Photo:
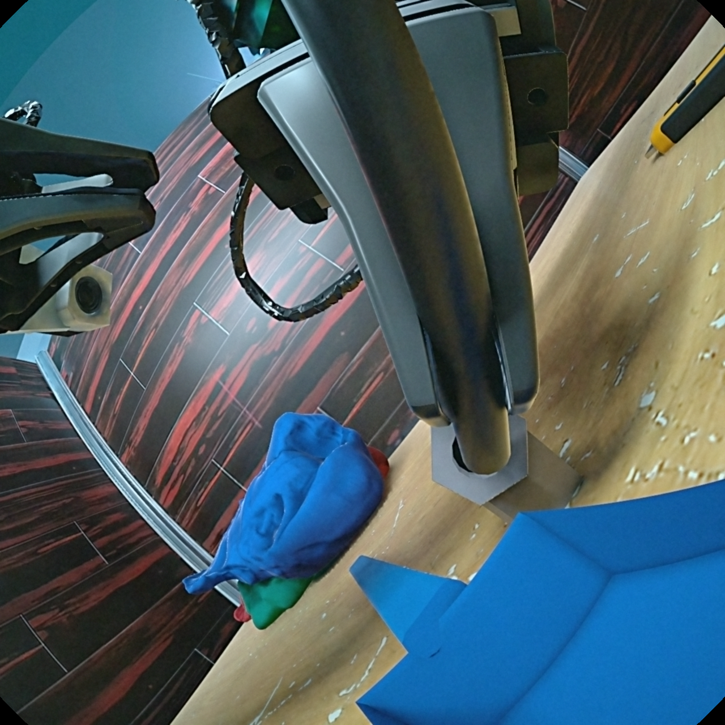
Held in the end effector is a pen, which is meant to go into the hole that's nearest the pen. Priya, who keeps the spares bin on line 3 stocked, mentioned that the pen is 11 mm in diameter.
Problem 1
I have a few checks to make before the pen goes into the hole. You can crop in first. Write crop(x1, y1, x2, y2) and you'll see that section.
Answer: crop(300, 250, 660, 610)
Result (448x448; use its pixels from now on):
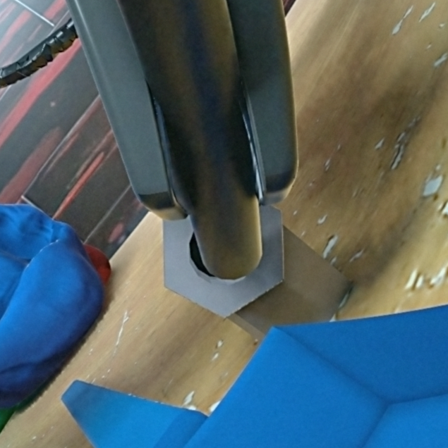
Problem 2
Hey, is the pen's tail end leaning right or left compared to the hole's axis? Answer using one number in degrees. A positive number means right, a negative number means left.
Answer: -8.8
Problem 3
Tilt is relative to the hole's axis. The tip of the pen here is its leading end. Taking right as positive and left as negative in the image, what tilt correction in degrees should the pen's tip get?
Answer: -8.8°
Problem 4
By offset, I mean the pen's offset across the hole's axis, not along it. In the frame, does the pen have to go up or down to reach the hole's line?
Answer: It has to go up in the frame.
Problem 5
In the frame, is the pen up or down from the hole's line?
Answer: It's down from the line in the frame.
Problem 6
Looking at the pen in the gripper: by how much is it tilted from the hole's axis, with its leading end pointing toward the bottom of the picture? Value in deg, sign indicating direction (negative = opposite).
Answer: 35.7
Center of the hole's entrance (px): [224, 249]
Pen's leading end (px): [232, 256]
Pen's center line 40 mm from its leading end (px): [193, 74]
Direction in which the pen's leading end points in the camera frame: [0.37, 0.71, 0.60]
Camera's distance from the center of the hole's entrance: 8.8 cm
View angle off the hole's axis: 5.4 deg
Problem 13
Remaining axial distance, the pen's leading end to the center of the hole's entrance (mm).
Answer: Can't tell exactly when looking along the axis: about 8 to 19 mm. A look from the side would settle it.
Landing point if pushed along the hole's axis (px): [228, 252]
